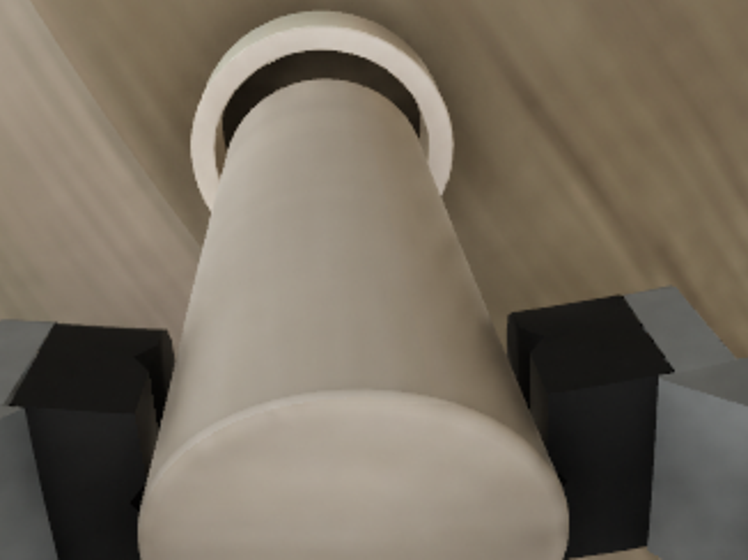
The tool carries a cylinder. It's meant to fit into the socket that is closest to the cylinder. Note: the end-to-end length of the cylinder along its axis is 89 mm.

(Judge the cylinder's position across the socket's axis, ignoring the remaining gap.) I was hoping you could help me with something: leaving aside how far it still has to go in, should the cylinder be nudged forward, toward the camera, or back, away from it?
forward

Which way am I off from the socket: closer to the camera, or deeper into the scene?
Deeper into the scene.
